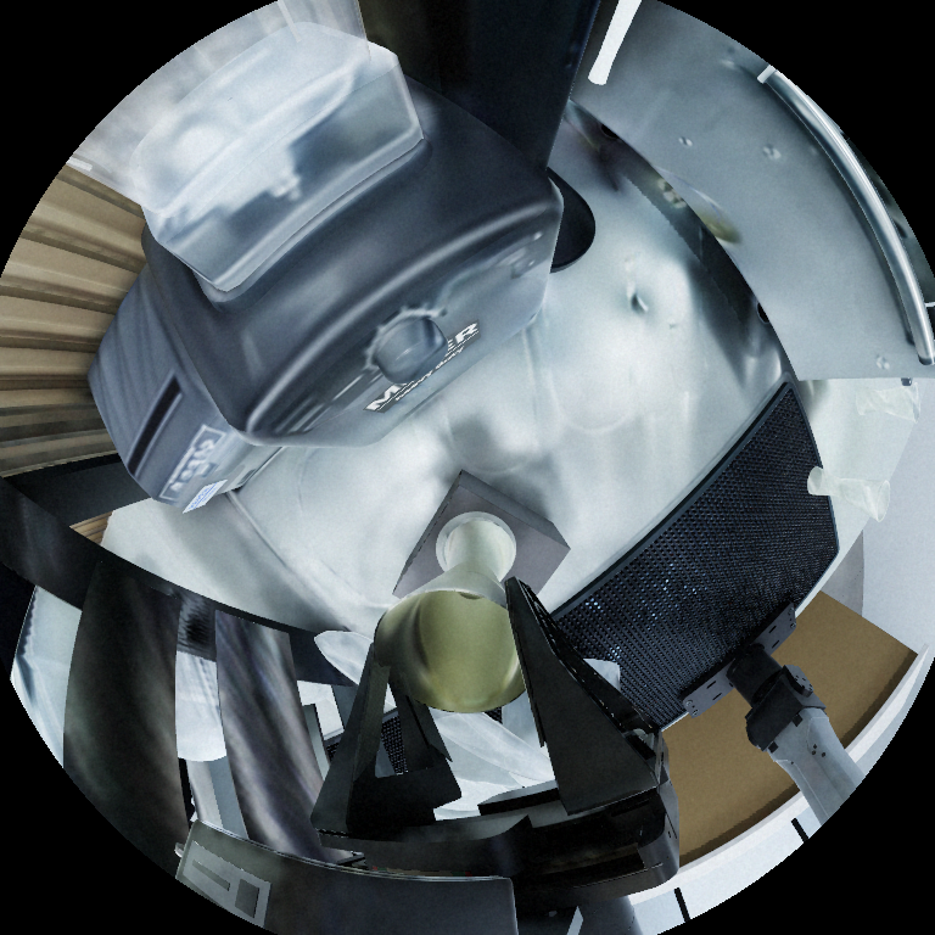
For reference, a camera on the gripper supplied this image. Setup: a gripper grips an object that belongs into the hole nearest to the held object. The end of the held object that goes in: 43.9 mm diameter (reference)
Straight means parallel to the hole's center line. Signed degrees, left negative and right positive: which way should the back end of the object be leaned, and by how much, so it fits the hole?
+6°
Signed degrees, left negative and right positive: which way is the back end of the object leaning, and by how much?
-6°
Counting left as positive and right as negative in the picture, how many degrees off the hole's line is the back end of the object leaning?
6°
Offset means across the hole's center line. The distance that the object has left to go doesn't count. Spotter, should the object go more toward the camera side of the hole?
No
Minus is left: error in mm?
2 mm
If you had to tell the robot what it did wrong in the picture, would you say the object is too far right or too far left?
I'd say it's too far right.
